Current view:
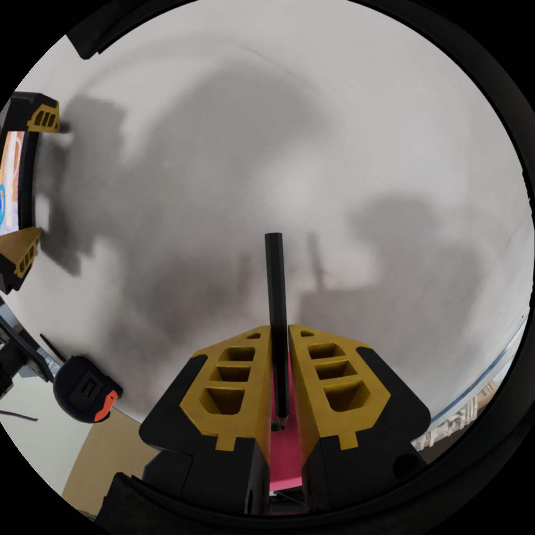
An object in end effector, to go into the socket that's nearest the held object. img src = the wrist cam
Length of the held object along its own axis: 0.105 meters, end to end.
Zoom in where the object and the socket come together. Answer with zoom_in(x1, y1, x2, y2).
zoom_in(220, 380, 320, 480)
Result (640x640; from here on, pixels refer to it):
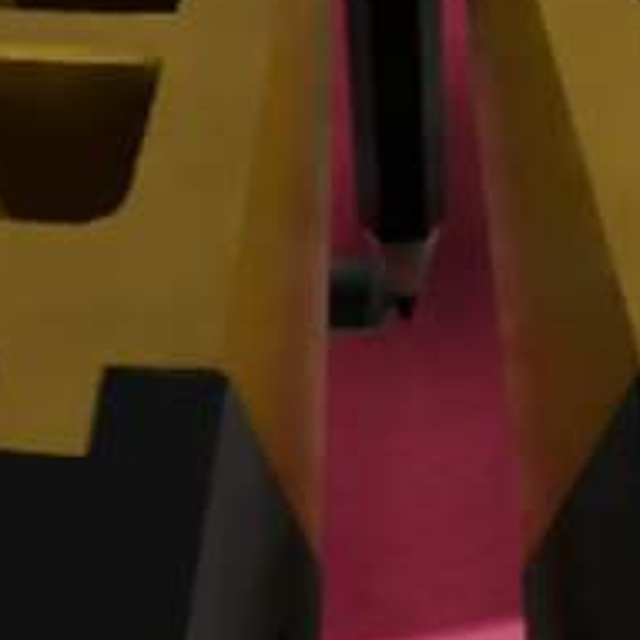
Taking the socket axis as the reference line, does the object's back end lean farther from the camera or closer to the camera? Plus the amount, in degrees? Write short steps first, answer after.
Leading end at (405, 317)
30 mm back along its center line: (395, 64)
If it were straight, that would be at (439, 155)
The difference has a component of 97.7 px farther from the camera
At about 10.56 px/mm, that's 97.7 / 10.56 = 9.3 mm
Its back end leans asin(9.3 / 30) = 18° that way, so its leading end points closer to the camera
So: Farther, 18°
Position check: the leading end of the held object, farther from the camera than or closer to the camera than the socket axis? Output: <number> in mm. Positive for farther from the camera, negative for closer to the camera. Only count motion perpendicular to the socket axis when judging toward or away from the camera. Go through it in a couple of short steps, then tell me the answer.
Leading end at (405, 317), socket at (353, 294)
Gap along the axis ≈ 8.7 mm
Pushed straight in, it lands at (398, 352)
Its miss has a component of 51.3 px closer to the camera
Scale that way ≈ 8.87 px/mm
Offset = 51.3 / 8.87 = 5.8 mm
So: -5.8
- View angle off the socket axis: 25°
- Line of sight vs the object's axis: 43°
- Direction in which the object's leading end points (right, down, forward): [0.06, 1.00, 0.05]
